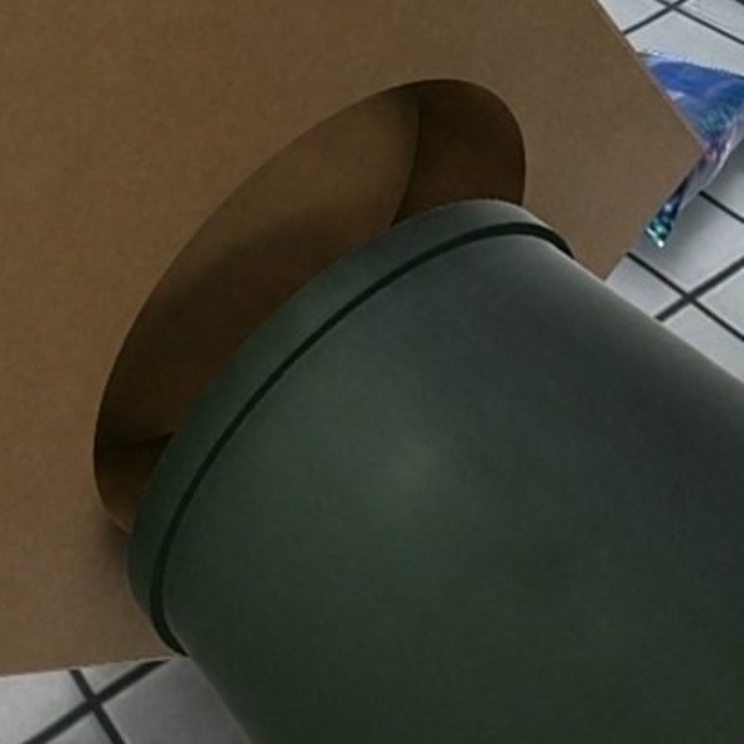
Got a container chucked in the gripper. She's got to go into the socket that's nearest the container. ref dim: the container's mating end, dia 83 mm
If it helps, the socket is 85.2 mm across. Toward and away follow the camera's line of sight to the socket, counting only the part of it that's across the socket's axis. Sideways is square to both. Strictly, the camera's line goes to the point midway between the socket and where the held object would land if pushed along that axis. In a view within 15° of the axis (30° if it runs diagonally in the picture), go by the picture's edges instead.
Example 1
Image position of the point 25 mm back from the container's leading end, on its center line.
(477, 550)

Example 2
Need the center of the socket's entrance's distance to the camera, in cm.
17.1 cm

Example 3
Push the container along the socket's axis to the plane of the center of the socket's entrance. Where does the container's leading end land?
(313, 387)

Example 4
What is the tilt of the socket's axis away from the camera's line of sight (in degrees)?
62

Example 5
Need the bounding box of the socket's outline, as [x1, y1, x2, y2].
[94, 79, 526, 544]

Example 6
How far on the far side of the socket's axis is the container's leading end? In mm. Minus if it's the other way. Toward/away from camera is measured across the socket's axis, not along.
8.8

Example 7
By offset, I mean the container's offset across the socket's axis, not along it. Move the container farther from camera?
No

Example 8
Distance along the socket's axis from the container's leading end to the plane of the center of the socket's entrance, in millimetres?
9.7 mm

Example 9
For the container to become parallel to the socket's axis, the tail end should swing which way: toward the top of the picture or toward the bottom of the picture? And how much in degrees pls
1° up

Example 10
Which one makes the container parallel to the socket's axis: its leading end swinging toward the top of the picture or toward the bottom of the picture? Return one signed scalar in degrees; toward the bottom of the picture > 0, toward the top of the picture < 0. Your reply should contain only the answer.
1

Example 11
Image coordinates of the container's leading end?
(355, 428)

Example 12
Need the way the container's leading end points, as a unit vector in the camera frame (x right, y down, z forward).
[-0.56, -0.52, 0.64]

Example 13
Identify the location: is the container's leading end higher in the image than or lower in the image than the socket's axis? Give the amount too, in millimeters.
8.4 mm lower

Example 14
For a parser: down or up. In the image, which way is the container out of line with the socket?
down

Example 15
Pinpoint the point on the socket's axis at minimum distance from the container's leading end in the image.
(375, 369)

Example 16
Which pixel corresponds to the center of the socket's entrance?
(330, 329)
